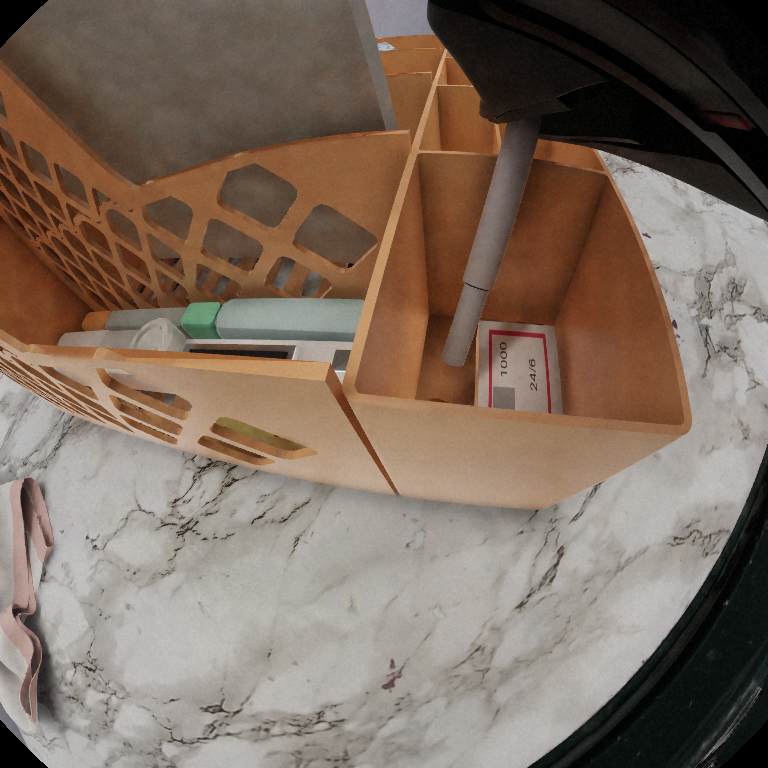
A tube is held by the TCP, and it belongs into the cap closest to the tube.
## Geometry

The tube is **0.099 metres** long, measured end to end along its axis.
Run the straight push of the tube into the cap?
No. Tilt the tube's rear end 2 deg left and 9 deg farther from the camera, pivoting on its leading end. Move the tube 1.1 mm right and 3.1 mm closer to the camera. Then guide it straight in.

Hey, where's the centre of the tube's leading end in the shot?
[452, 360]

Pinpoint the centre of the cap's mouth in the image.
[442, 404]

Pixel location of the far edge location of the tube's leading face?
[453, 356]

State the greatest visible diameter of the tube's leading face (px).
23

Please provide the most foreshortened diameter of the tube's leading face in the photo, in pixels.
9

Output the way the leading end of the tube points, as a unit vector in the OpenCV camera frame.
[-0.22, 0.84, 0.49]

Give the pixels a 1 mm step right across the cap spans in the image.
3.1

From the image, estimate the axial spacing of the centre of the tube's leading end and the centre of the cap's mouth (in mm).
14.2

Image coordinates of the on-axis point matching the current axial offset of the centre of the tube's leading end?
[455, 364]

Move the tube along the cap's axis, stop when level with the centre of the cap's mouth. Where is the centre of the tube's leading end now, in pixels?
[440, 400]
